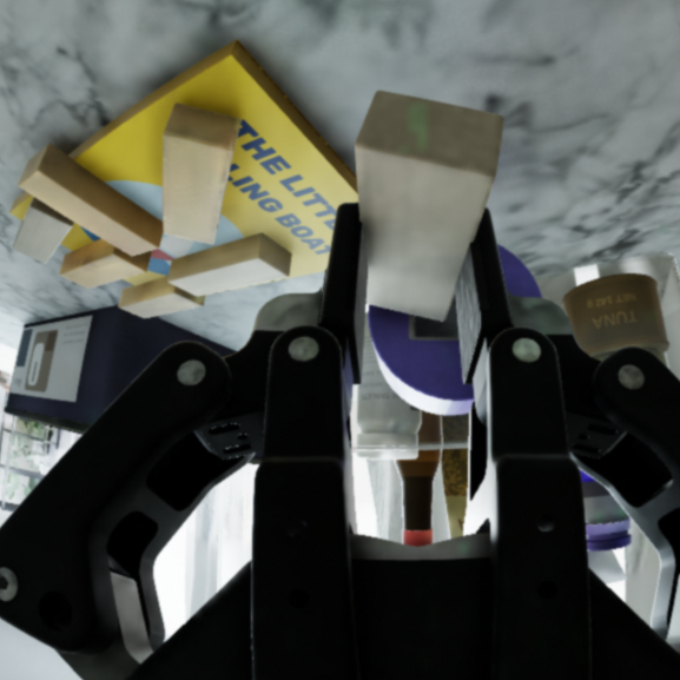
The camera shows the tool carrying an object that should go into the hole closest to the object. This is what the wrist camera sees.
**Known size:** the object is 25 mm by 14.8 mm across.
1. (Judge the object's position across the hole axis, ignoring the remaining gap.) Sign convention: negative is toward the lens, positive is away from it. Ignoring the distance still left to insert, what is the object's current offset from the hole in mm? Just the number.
3.8

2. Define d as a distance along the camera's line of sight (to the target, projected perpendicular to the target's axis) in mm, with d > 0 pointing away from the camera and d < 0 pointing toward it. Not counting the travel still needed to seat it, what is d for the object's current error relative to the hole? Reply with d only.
3.8

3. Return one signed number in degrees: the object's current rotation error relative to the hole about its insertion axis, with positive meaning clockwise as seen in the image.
12

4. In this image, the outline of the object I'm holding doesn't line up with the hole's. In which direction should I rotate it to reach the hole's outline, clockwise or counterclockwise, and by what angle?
Counterclockwise, 12°.

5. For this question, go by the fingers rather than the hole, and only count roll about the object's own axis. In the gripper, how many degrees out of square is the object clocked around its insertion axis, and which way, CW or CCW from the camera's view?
13° CW

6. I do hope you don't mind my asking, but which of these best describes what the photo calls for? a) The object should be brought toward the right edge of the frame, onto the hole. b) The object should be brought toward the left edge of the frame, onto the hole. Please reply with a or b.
a

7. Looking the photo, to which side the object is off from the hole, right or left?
Left

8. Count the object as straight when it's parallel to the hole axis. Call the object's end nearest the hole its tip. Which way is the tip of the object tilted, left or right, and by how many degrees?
Left, 3 degrees

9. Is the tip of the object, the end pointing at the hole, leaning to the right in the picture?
No

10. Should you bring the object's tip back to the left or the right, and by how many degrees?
The right, 3°
